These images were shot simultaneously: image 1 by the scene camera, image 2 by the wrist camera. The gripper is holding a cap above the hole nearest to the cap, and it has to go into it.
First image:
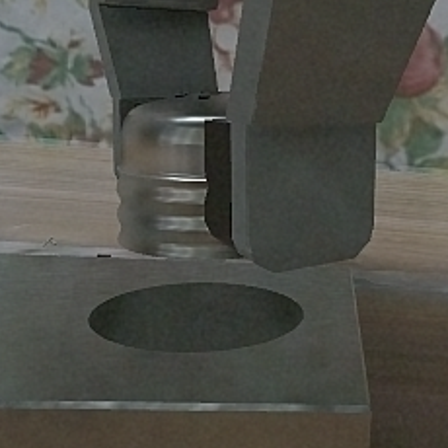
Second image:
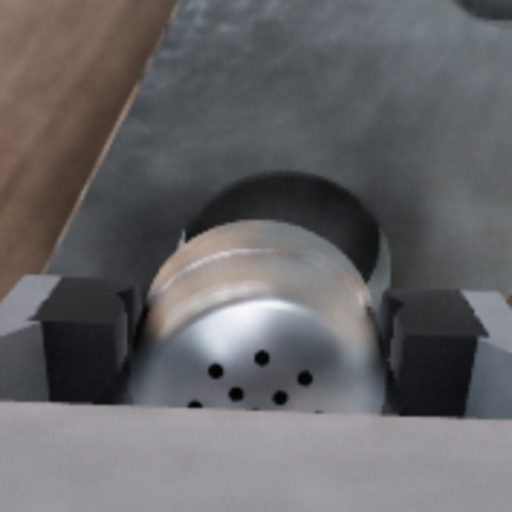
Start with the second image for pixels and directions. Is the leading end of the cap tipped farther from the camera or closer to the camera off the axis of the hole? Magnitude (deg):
4° farther

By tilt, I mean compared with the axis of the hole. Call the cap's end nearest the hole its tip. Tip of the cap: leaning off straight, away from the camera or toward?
Away

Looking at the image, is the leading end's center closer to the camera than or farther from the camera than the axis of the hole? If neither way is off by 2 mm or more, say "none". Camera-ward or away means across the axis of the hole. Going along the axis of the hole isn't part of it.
farther

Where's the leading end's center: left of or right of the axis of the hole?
left

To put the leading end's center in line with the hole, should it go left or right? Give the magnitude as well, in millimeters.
3.4 mm right

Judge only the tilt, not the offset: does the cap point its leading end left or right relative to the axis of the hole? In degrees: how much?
1° left
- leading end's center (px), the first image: [227, 231]
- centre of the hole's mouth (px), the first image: [200, 312]
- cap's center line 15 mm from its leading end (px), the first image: [226, 138]
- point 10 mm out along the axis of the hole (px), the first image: [203, 252]
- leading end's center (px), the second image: [258, 333]
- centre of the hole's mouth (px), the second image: [282, 276]
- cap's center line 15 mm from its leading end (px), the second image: [257, 384]
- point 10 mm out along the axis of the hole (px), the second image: [282, 305]
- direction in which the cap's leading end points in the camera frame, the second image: [0.02, -0.43, 0.90]
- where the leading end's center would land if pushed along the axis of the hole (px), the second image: [260, 290]
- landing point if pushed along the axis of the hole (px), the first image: [222, 316]

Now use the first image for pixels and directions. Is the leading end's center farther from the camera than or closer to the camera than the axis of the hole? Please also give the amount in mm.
2.1 mm closer
